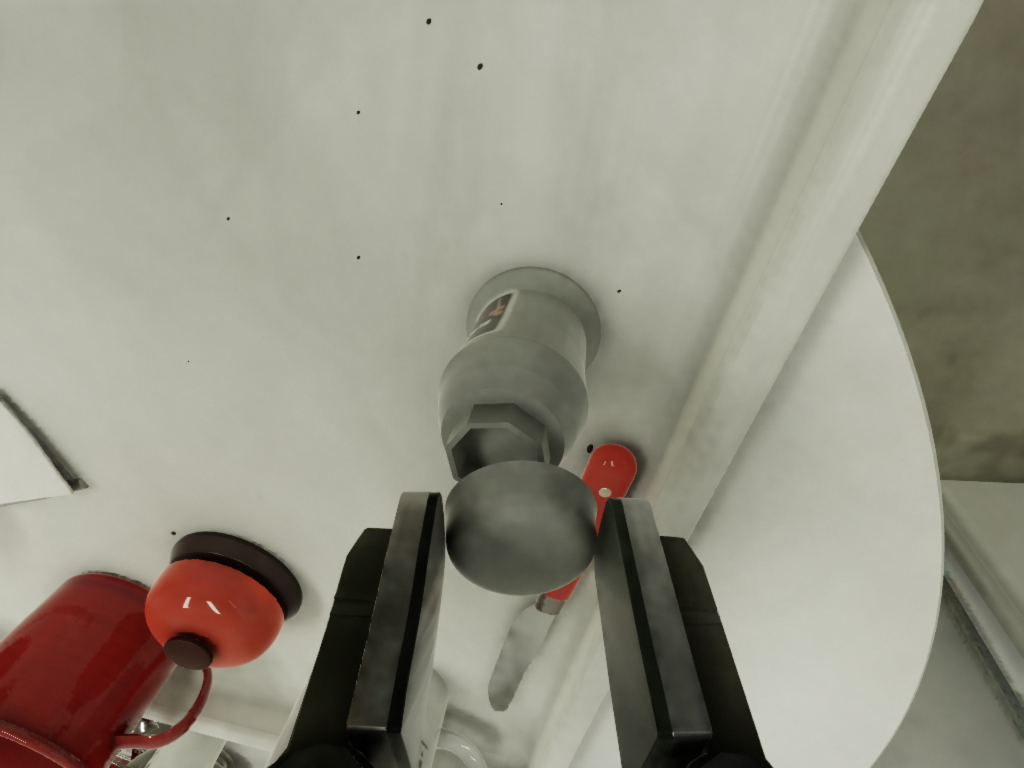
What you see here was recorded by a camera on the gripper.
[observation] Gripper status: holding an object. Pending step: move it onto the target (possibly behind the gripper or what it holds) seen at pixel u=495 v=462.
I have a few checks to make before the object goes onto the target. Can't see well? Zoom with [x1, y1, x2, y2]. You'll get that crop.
[340, 300, 690, 650]
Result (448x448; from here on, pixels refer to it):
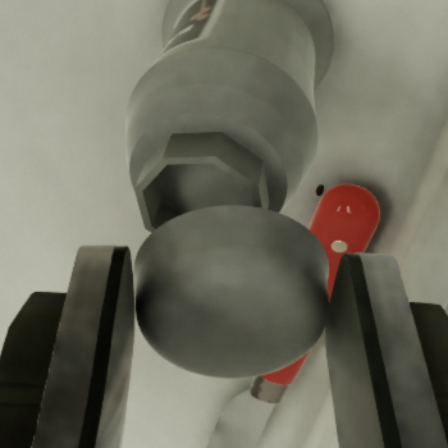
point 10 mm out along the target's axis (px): [188, 248]
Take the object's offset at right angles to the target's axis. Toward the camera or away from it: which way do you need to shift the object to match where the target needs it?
Away
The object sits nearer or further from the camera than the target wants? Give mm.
Nearer, 3.2 mm.
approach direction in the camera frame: [0.16, -0.53, 0.83]
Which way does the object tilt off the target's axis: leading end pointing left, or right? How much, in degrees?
left, 10°
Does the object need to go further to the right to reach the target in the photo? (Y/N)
N
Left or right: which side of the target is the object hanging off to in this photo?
right
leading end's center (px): [231, 274]
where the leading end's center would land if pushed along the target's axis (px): [245, 205]
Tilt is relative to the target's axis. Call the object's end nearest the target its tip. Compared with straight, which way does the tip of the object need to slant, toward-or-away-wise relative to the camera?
Away from the camera
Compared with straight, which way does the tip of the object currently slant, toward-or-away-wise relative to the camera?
Toward the camera
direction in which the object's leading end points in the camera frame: [0.00, -0.60, 0.80]
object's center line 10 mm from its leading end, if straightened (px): [221, 326]
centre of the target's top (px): [199, 208]
